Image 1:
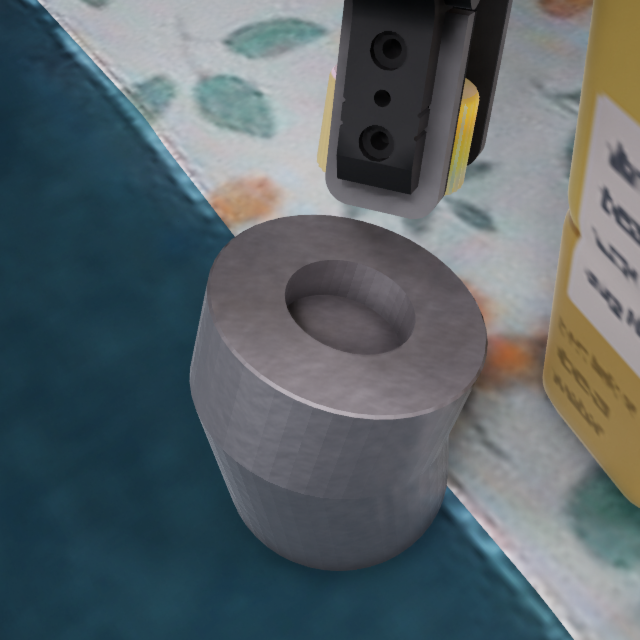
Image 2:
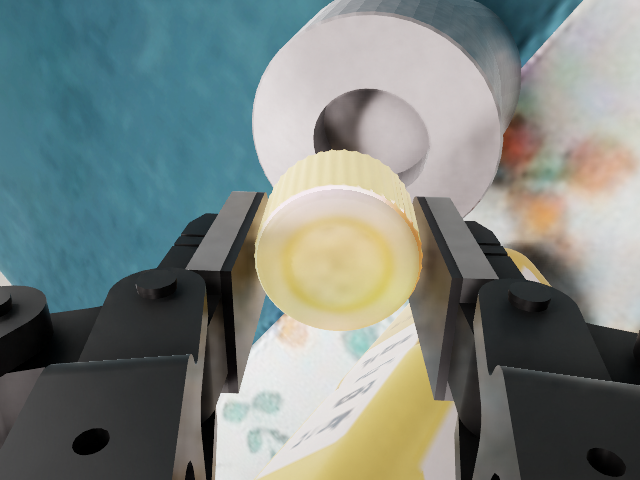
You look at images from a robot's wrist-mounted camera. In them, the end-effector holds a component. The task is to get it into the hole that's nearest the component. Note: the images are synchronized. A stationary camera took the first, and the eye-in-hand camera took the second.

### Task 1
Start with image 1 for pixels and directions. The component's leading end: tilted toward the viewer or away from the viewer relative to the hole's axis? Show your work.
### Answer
If it were straight, the component would be seen about 57° from end-on
It's seen about 70° from end-on
Its tail end leans 70 - 57 = 13° away from the viewer, so its leading end points toward the viewer
Answer: Toward
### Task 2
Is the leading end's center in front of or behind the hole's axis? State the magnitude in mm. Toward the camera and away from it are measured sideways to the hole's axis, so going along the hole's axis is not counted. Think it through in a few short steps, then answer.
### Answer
Image 1: leading end at (389, 170), hole at (350, 305)
Image 2: leading end at (339, 220), hole at (369, 145)
Let g be the gap along the axis, d the offset away from image 1's camera, and s the offset to the right in image 1
s ≈ -1.6 mm
In image 1 it looks 29.1 mm out along the axis: 0.75 g + 0.66 d = 29.1
In image 2 it looks -0.1 mm across the axis (right is positive): 0.9 d + 0.44 s = -0.1
Solving: g = 38.2 mm, d = 0.7 mm
Answer: Behind, 0.7 mm
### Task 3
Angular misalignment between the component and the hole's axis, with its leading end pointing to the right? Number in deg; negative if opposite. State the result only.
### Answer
+8
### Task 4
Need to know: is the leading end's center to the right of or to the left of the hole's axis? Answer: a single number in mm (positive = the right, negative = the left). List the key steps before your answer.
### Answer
Leading end at (389, 170), hole at (350, 305)
Gap along the axis ≈ 38.1 mm
Pushed straight in, it lands at (345, 301)
Its miss has a component of 6.7 px to the left
Scale that way ≈ 4.27 px/mm
Offset = 6.7 / 4.27 = 1.6 mm
Answer: -1.6
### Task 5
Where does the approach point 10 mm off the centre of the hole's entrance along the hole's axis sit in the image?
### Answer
(361, 273)
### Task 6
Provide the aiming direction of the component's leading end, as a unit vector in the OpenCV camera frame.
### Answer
[-0.13, 0.86, 0.49]
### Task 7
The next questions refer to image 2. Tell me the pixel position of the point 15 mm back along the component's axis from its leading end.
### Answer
(337, 254)
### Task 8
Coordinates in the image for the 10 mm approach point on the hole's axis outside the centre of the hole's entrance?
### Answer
(362, 163)
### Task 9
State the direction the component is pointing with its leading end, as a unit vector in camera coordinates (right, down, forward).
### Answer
[0.06, -0.45, 0.89]
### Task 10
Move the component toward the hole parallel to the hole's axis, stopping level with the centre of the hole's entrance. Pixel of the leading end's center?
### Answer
(371, 140)
